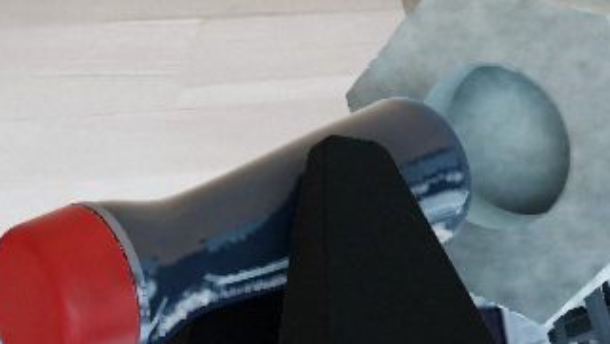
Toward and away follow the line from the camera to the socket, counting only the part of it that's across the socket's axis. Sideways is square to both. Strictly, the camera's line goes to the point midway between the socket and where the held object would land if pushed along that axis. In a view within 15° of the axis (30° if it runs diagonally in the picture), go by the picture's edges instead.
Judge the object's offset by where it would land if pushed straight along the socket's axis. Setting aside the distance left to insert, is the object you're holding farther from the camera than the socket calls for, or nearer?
Farther

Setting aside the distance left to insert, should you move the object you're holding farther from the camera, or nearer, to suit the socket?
Nearer

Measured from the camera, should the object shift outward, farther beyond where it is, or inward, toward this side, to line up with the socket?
Inward

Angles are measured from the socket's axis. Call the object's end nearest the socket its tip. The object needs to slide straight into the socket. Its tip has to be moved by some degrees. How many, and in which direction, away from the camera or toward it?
10 degrees, away from the camera.

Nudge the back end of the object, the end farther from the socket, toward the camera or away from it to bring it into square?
Toward the camera
